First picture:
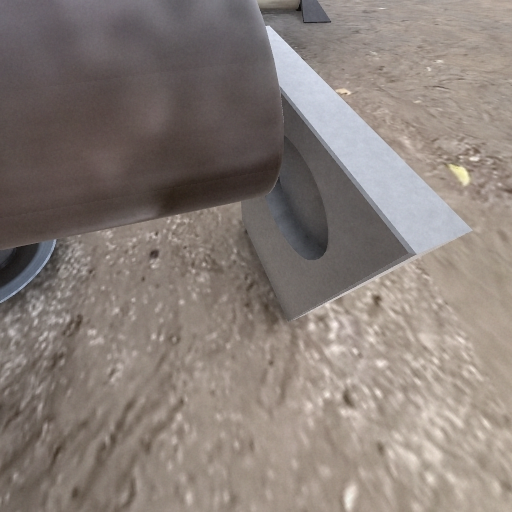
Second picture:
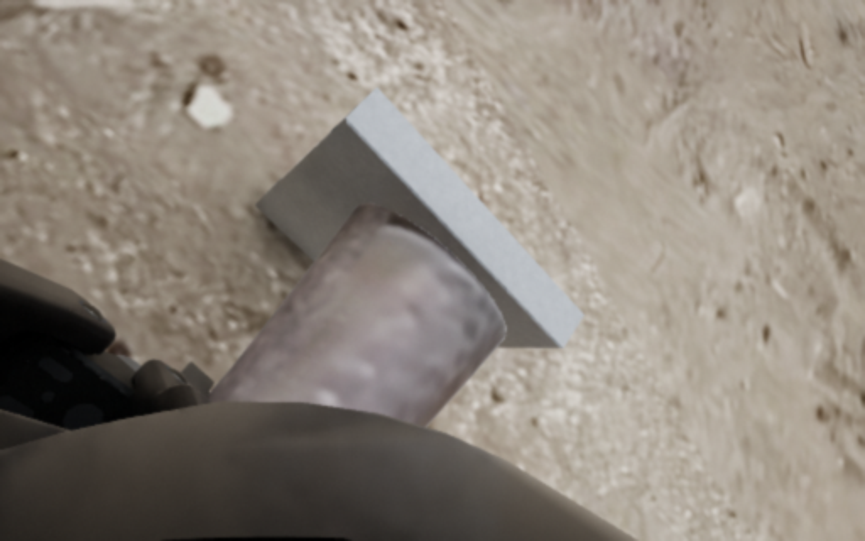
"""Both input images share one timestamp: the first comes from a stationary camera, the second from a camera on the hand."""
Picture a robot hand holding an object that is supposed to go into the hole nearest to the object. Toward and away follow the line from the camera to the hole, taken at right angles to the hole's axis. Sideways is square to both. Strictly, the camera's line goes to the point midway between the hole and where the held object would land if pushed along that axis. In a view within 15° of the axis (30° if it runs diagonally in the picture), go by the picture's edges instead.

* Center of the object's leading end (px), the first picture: (235, 96)
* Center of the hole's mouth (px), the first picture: (284, 196)
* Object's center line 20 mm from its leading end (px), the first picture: (155, 112)
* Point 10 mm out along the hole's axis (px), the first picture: (261, 203)
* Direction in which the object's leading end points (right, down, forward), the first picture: [0.93, -0.33, 0.18]
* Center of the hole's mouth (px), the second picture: (432, 270)
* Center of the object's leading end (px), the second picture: (430, 272)
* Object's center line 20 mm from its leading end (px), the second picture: (388, 325)
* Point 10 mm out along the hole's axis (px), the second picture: (415, 291)
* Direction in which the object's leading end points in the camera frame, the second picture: [0.58, -0.72, 0.38]
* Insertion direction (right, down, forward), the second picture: [0.57, -0.72, 0.39]
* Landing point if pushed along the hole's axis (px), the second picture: (460, 235)
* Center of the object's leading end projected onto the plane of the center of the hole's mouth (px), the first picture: (289, 87)
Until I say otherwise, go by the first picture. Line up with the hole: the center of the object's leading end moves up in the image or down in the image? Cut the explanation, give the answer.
Down
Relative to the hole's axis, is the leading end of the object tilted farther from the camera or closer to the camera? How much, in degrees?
0.9° closer
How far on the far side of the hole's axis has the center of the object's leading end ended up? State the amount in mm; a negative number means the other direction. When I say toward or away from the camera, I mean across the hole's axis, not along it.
-14
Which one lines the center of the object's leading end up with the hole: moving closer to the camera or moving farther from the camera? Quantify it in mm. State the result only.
14 mm farther
